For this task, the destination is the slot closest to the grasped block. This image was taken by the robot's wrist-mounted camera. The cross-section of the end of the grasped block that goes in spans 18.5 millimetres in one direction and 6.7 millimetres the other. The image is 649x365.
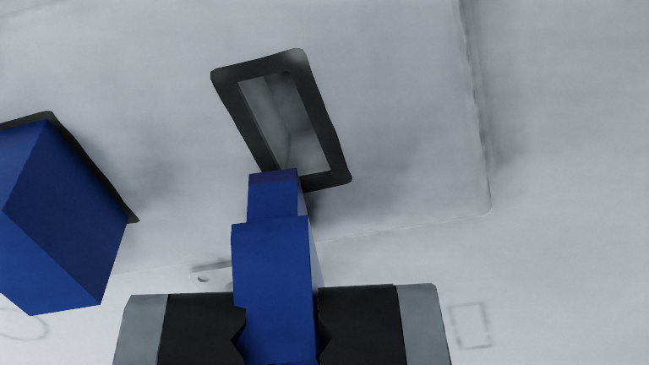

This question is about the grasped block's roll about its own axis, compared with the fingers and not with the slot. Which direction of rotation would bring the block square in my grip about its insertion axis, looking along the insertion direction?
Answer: Clockwise

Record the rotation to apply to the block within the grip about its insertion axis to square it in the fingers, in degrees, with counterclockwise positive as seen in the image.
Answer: -7°

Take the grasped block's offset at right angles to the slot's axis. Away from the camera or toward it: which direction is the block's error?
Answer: Away from the camera.

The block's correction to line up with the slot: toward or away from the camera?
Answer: Toward

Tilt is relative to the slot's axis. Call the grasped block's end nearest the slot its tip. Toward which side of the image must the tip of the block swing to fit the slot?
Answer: Right

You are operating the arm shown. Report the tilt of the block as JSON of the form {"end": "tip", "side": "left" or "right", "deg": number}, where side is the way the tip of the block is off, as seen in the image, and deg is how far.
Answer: {"end": "tip", "side": "left", "deg": 4}

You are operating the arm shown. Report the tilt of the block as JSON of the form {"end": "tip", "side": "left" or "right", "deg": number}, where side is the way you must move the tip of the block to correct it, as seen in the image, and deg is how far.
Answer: {"end": "tip", "side": "right", "deg": 4}

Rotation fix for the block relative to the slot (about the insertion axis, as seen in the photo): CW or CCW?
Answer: CCW

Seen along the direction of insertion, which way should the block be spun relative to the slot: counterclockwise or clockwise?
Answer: It should be spun counterclockwise.
